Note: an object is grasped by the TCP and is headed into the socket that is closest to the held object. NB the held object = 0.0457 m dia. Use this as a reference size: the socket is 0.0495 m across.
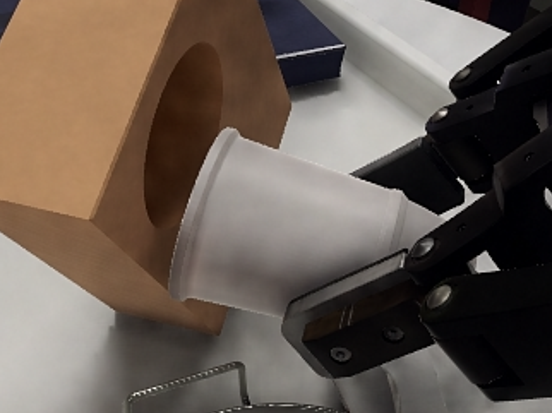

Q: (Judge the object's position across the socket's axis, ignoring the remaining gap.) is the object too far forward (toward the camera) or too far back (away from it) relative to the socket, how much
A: too far back, 5.0 mm
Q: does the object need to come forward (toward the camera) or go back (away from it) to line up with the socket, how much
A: forward, 5.0 mm
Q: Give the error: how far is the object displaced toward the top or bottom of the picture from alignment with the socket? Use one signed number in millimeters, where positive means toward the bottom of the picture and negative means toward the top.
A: +18.3 mm
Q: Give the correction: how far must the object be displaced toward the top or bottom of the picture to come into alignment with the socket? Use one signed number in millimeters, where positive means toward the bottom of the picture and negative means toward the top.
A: -18.3 mm
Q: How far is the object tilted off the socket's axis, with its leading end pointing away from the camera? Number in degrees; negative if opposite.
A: -9
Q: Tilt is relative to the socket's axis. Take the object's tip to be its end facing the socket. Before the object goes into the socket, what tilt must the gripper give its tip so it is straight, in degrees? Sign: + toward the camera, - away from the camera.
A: -9°
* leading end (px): [201, 211]
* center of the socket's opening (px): [186, 135]
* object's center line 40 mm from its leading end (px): [348, 253]
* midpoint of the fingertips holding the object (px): [318, 281]
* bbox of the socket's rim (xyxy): [143, 41, 222, 230]
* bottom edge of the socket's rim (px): [162, 230]
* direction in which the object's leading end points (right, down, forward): [-0.96, -0.28, 0.01]
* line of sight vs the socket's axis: 70 degrees
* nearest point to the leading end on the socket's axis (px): [212, 140]
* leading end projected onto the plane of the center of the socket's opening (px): [175, 205]
